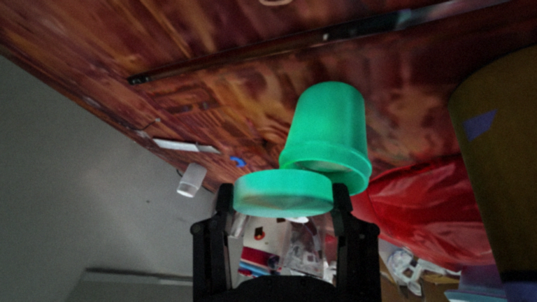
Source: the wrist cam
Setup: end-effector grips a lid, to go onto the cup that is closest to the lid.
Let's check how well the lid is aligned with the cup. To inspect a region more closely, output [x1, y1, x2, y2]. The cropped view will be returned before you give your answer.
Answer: [150, 22, 430, 302]
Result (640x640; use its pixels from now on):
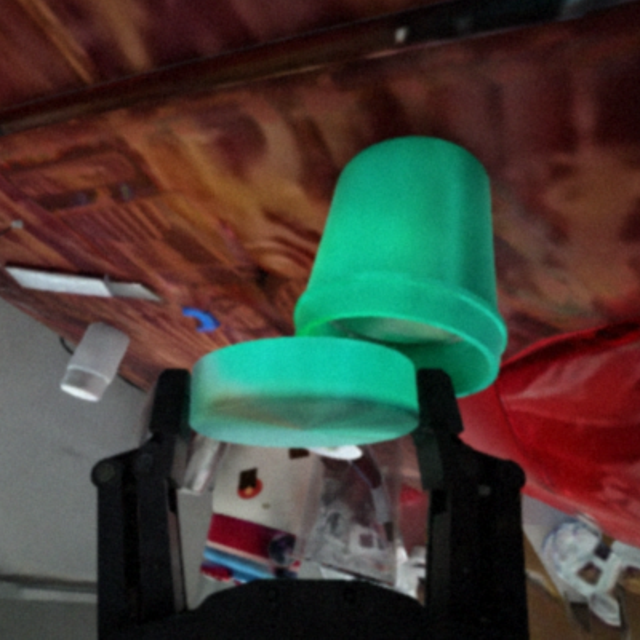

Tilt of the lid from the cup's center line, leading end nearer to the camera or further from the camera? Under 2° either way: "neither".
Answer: Nearer

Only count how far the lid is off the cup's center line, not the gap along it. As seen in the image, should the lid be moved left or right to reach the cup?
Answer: Right

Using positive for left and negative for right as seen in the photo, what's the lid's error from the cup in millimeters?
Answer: +25.0 mm

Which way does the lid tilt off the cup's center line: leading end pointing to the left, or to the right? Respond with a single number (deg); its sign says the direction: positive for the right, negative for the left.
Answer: -13.3
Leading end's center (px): [301, 378]
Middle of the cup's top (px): [389, 363]
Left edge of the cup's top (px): [293, 344]
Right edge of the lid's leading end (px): [412, 376]
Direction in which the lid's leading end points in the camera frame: [0.01, -0.88, 0.47]
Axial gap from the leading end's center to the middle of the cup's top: 10.5 mm
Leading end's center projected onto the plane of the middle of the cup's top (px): [308, 347]
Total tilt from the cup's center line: 13.9°
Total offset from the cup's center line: 25.0 mm
